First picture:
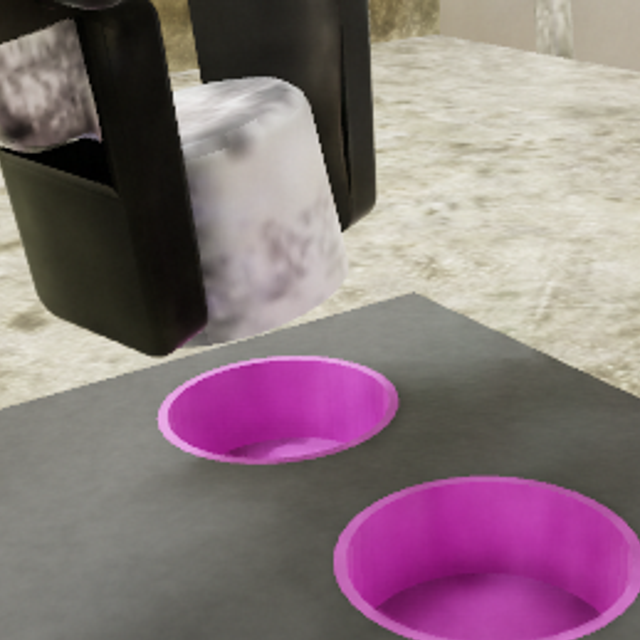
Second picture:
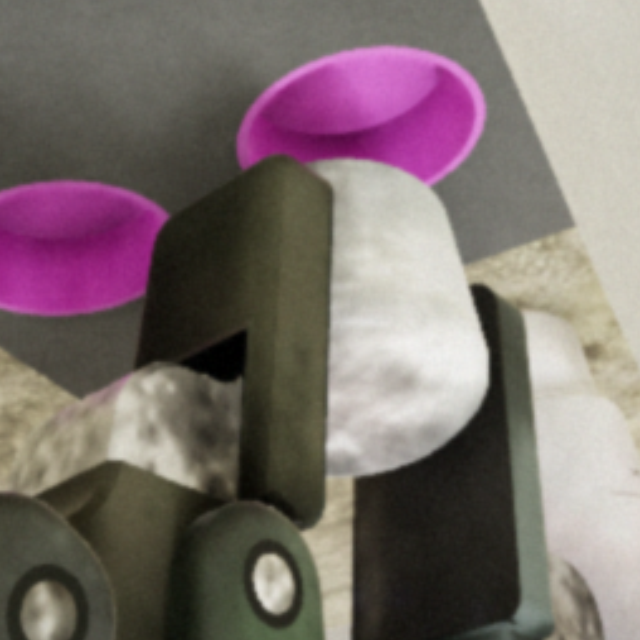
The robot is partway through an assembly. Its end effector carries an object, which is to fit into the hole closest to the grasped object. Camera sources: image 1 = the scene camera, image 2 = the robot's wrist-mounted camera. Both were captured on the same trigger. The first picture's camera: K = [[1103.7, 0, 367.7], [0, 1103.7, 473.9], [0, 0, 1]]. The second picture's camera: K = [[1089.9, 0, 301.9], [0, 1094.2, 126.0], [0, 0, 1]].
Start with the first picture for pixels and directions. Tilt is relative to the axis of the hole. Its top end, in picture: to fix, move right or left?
right

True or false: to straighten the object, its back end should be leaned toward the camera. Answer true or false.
false

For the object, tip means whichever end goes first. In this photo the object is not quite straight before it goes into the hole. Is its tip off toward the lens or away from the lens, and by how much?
Away from the lens, 3°

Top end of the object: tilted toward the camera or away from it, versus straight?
Toward

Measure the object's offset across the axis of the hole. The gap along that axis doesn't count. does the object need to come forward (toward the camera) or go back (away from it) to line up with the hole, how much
back, 7.8 mm

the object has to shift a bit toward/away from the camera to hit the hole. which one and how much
away, 7.8 mm

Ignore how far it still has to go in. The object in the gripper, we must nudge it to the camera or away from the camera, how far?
Away from the camera, 7.8 mm.

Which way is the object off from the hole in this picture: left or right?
left

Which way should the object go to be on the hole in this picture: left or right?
right

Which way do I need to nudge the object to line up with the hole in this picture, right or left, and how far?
Right, 3.9 mm
